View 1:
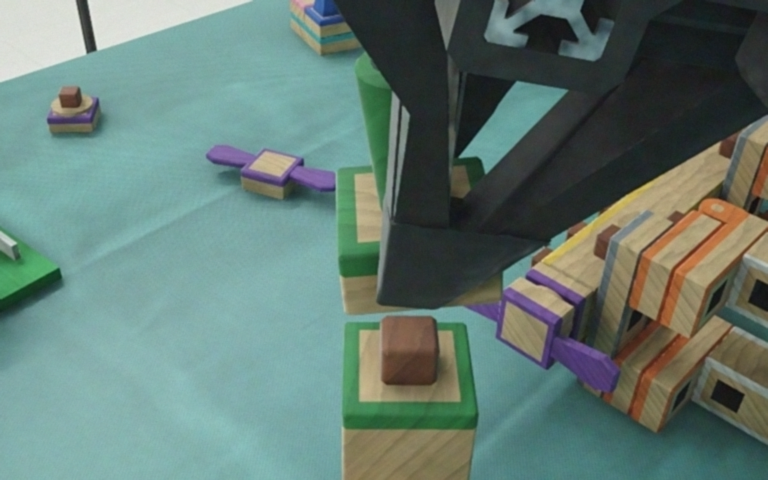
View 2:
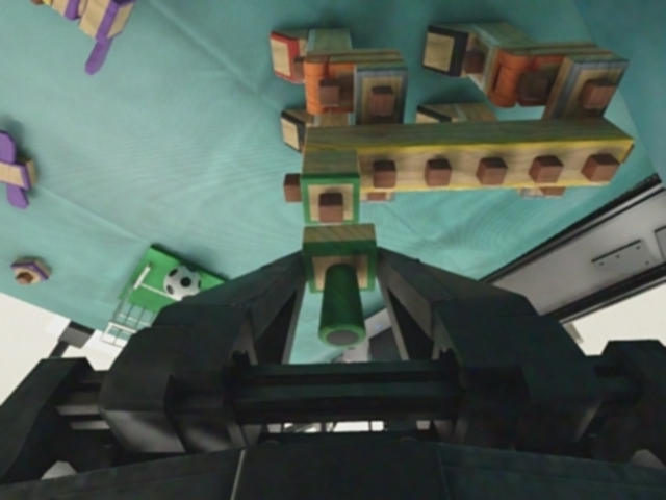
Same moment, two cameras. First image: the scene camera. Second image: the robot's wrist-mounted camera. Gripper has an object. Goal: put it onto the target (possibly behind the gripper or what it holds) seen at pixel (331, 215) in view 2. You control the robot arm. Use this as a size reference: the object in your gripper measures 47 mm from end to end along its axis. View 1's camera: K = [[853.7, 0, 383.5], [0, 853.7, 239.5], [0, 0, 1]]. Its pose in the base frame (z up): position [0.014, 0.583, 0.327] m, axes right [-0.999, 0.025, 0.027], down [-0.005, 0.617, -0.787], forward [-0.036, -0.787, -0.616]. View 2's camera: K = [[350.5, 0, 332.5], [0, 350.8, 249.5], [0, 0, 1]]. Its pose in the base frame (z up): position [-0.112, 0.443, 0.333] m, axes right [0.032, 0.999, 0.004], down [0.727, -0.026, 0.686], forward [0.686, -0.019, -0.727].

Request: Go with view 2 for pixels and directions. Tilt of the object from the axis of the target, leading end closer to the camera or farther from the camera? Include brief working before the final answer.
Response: Leading end at [340, 246]
30 mm back along its center line: [341, 300]
If it were straight, that would be at [341, 296]
The difference has a component of 4.2 px farther from the camera
At about 1.53 px/mm, that's 4.2 / 1.53 = 2.7 mm
Its back end leans asin(2.7 / 30) = 5° that way, so its leading end points closer to the camera
So: closer

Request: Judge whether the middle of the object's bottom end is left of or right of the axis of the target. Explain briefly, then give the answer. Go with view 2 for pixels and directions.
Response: Leading end at [340, 246], target at [331, 215]
Gap along the axis ≈ 24.3 mm
Pushed straight on, it lands at [339, 215]
Its miss has a component of 8.3 px right
Scale that way ≈ 1.91 px/mm
Offset = 8.3 / 1.91 = 4.3 mm
So: right

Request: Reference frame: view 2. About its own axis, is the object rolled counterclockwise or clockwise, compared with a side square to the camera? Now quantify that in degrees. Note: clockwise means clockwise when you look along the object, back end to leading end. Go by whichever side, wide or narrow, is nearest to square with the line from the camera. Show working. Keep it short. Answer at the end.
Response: Across its leading end, its midline runs from [307, 248] to [373, 245]
Square to the camera, that would run from [307, 247] to [373, 245]
So it's rolled about 2° counterclockwise
So: 2° counterclockwise

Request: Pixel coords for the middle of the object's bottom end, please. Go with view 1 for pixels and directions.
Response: [417, 262]

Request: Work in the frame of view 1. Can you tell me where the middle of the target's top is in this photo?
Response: [410, 330]

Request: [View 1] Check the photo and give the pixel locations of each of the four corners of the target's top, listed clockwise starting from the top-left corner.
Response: [382, 312], [435, 312], [439, 350], [383, 350]

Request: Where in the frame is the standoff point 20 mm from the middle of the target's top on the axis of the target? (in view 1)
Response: [414, 265]

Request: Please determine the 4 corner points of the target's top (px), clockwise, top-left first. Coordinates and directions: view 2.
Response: [318, 206], [343, 205], [343, 224], [319, 225]

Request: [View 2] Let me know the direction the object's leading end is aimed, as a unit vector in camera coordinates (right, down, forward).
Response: [0.00, -0.75, 0.66]

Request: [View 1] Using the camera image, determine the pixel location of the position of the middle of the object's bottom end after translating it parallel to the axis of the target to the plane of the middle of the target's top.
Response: [412, 344]
